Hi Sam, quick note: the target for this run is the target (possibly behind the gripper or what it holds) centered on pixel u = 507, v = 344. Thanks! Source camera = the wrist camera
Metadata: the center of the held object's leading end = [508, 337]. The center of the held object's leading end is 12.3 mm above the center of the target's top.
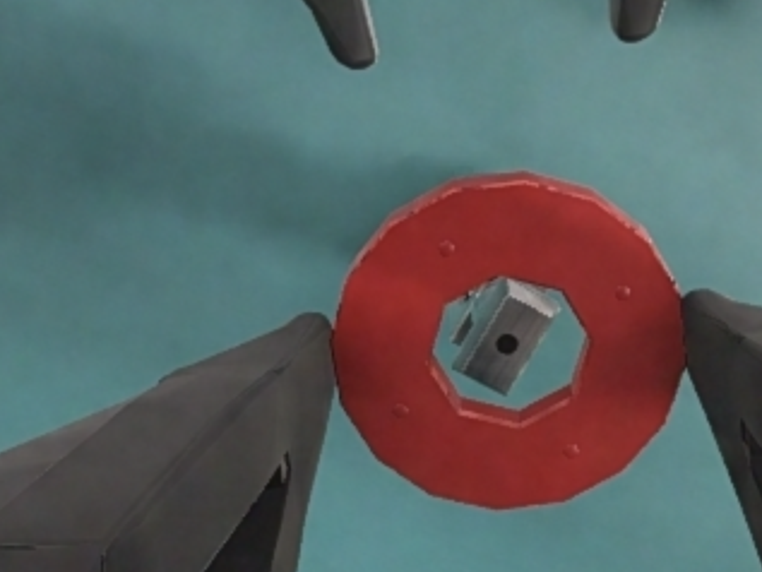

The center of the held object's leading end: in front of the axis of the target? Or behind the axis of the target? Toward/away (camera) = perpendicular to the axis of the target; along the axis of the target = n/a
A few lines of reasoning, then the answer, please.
Leading end at [508, 337], target at [507, 344]
Gap along the axis ≈ 12.3 mm
Pushed straight on, it lands at [502, 303]
Its miss has a component of 40.8 px toward the viewer
Scale that way ≈ 6.96 px/mm
Offset = 40.8 / 6.96 = 5.9 mm
Answer: In front
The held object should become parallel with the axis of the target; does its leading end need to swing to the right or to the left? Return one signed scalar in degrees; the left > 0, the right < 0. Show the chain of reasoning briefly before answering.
Leading end at [508, 337]
10 mm back along its center line: [511, 370]
If it were straight, that would be at [514, 367]
The difference has a component of 3.3 px to the left
At about 8.48 px/mm, that's 3.3 / 8.48 = 0.4 mm
Its tail end leans asin(0.4 / 10) = 2° that way, so its leading end points to the right
Answer: 2
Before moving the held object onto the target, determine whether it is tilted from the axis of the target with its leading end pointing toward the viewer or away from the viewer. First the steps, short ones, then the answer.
Leading end at [508, 337]
10 mm back along its center line: [511, 370]
If it were straight, that would be at [514, 367]
The difference has a component of 2.5 px away from the viewer
At about 7.88 px/mm, that's 2.5 / 7.88 = 0.3 mm
Its tail end leans asin(0.3 / 10) = 2° that way, so its leading end points toward the viewer
Answer: Toward
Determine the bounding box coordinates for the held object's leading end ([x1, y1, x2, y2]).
[336, 172, 679, 489]
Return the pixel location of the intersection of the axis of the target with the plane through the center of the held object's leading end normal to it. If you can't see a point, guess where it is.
[513, 380]
